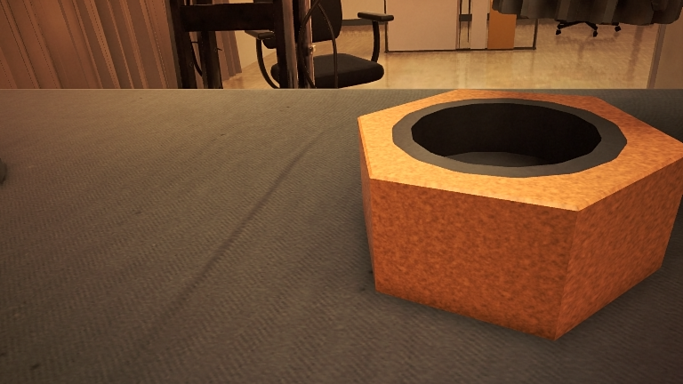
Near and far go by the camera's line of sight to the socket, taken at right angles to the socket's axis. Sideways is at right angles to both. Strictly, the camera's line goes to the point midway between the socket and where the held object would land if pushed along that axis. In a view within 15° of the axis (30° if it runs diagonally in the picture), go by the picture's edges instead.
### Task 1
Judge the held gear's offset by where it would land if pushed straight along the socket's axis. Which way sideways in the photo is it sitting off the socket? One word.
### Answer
right
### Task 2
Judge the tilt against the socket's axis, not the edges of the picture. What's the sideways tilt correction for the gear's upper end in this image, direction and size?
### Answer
Left, 5°
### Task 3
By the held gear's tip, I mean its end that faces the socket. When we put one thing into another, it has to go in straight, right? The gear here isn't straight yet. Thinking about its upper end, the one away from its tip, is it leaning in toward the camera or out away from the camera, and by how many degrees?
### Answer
Out away from the camera, 2 degrees.
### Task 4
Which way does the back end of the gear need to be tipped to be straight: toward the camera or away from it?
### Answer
The back end needs to be tipped toward the camera.
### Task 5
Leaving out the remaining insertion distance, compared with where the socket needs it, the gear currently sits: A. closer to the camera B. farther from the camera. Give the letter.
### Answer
B
